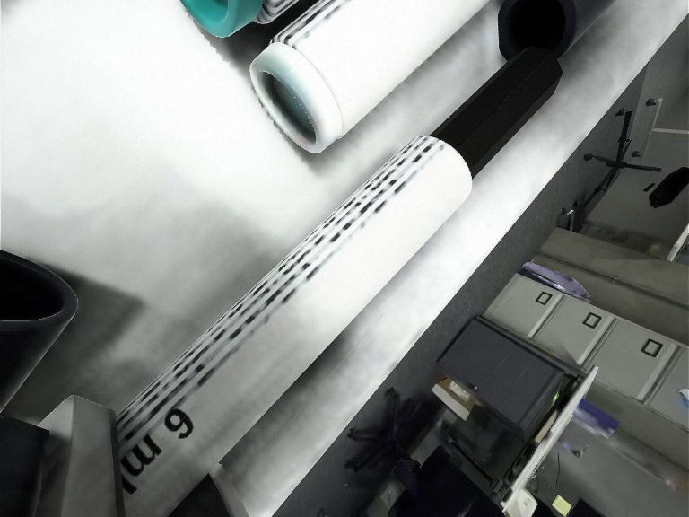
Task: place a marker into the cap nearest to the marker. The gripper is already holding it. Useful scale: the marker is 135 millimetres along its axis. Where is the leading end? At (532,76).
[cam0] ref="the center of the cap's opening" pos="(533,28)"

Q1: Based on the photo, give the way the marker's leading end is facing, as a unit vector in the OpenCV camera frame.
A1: [0.69, -0.68, 0.23]

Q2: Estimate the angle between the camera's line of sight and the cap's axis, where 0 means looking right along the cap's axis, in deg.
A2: 34

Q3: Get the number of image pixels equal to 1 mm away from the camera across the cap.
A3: 4.6

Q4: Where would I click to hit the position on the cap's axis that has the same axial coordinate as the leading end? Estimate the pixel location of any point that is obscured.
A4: (513,46)

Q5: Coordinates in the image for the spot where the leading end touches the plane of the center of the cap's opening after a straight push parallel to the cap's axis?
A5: (551,57)

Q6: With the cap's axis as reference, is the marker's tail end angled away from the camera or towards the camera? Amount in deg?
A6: 1 degree towards

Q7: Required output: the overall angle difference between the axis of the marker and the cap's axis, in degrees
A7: 2
